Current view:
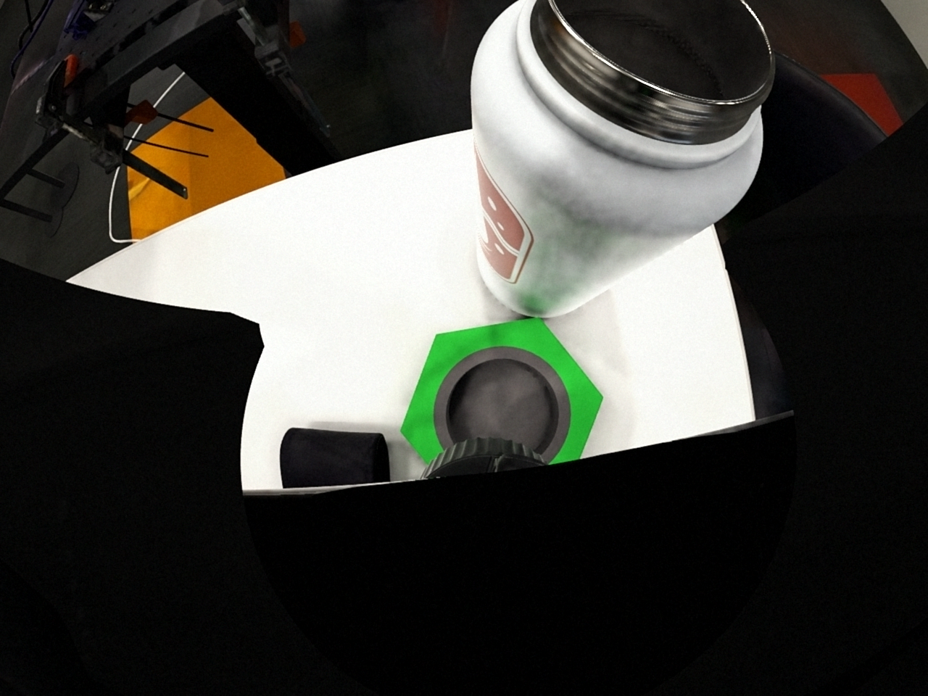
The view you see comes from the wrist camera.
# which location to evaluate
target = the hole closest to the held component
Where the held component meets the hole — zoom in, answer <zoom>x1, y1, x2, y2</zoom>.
<zoom>360, 330, 660, 630</zoom>
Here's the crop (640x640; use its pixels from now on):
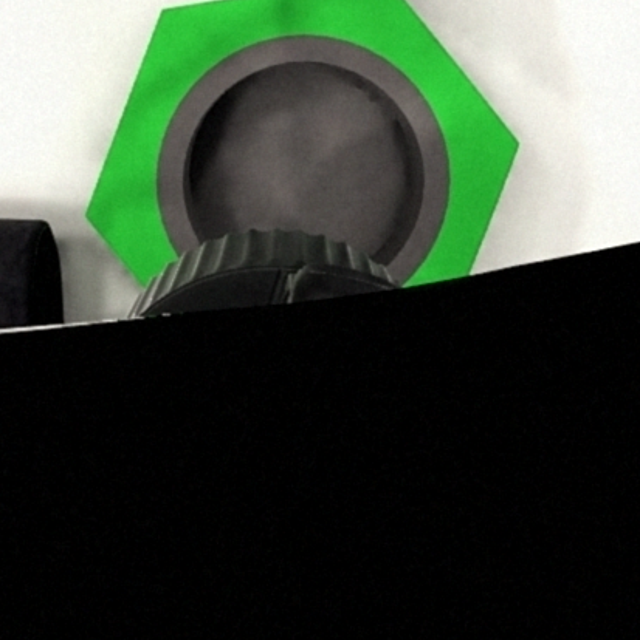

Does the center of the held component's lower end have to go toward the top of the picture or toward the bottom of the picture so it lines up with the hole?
up

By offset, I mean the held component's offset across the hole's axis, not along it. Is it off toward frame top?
No

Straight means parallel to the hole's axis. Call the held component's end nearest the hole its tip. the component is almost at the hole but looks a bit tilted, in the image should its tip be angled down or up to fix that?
its tip should be angled down.

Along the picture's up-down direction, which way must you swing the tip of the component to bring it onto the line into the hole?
Downward

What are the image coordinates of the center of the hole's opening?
[304, 182]

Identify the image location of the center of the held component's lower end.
[273, 373]

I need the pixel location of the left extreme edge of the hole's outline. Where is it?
[182, 182]

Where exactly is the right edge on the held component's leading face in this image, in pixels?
[431, 372]

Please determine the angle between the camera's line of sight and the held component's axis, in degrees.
28

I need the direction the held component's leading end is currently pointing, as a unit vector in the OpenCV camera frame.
[0.06, -0.12, 0.99]

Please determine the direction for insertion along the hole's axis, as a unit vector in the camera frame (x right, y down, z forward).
[0.04, 0.04, 1.00]

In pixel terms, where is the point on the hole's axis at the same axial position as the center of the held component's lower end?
[320, 222]

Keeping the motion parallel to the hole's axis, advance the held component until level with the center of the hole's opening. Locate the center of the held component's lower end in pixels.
[270, 295]
